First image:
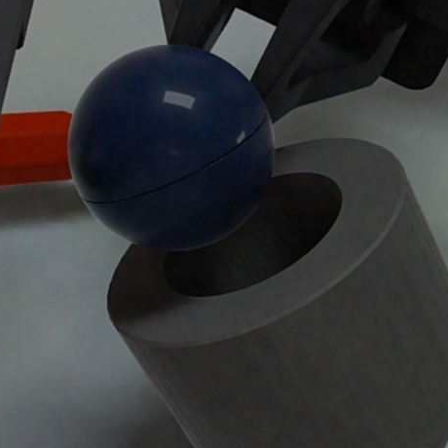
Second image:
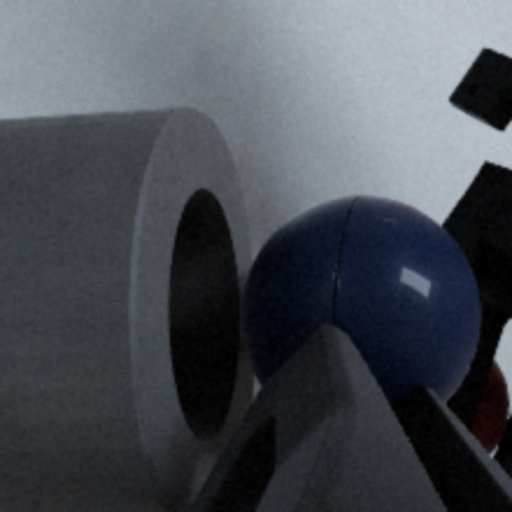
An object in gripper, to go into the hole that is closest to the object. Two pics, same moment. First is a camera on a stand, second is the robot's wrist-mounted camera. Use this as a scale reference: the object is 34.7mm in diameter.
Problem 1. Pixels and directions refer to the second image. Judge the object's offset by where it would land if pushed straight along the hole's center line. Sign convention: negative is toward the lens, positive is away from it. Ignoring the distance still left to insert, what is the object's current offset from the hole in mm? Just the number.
6.3
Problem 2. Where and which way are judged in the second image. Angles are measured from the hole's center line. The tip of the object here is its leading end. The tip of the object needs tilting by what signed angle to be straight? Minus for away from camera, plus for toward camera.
+5°
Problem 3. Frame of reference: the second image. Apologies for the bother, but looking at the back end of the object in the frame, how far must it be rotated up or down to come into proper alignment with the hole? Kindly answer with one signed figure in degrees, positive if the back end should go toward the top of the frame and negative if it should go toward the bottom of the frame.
+5°
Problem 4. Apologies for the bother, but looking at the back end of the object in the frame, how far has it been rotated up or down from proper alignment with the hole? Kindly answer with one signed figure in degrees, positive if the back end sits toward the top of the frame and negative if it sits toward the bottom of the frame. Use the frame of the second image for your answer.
-5°
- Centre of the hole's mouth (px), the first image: [251, 231]
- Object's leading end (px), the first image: [214, 234]
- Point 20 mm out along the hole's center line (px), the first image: [201, 140]
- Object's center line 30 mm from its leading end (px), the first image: [140, 82]
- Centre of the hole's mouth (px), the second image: [209, 312]
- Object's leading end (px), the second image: [247, 309]
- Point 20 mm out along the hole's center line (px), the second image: [347, 305]
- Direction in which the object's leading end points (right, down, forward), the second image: [-0.98, 0.00, 0.18]
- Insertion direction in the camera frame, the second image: [-0.99, 0.06, 0.08]
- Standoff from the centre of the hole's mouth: 4.0 mm
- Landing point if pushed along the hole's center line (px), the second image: [220, 311]
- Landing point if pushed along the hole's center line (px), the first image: [224, 252]
